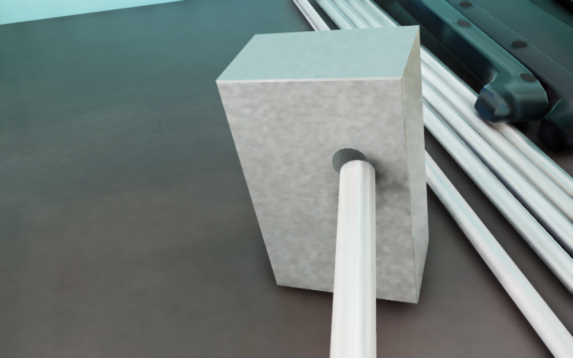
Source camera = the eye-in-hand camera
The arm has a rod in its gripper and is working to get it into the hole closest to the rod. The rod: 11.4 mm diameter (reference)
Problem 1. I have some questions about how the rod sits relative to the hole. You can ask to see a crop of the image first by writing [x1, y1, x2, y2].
[300, 120, 450, 270]
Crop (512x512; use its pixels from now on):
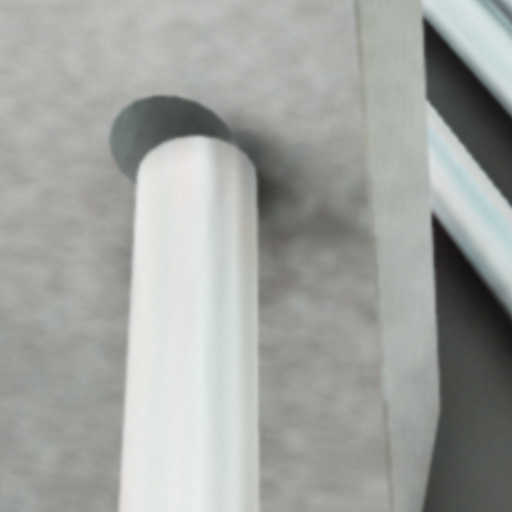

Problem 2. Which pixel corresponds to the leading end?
(196, 177)

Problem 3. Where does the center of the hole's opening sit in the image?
(173, 149)

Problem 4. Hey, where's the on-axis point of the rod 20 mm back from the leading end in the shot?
(192, 337)

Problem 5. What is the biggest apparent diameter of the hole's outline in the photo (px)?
132

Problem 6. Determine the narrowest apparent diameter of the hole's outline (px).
101

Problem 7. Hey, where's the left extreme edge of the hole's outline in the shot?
(111, 126)

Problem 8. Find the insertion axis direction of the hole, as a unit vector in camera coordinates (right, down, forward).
[0.32, -0.62, 0.72]

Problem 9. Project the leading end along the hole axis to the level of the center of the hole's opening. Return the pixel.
(204, 154)

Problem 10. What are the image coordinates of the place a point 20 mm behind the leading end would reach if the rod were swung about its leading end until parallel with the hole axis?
(147, 313)

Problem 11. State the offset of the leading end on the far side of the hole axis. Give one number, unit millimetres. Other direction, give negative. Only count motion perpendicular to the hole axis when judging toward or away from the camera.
-0.8

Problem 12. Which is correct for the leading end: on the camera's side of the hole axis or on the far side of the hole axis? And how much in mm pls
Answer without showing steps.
0.8 mm to the camera's side

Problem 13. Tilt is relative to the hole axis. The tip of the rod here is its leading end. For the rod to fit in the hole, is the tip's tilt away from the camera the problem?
No

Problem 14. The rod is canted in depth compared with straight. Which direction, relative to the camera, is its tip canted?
Toward the camera

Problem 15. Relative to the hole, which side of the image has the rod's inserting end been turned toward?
Left

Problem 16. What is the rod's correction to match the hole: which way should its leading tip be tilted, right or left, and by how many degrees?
Right, 13 degrees
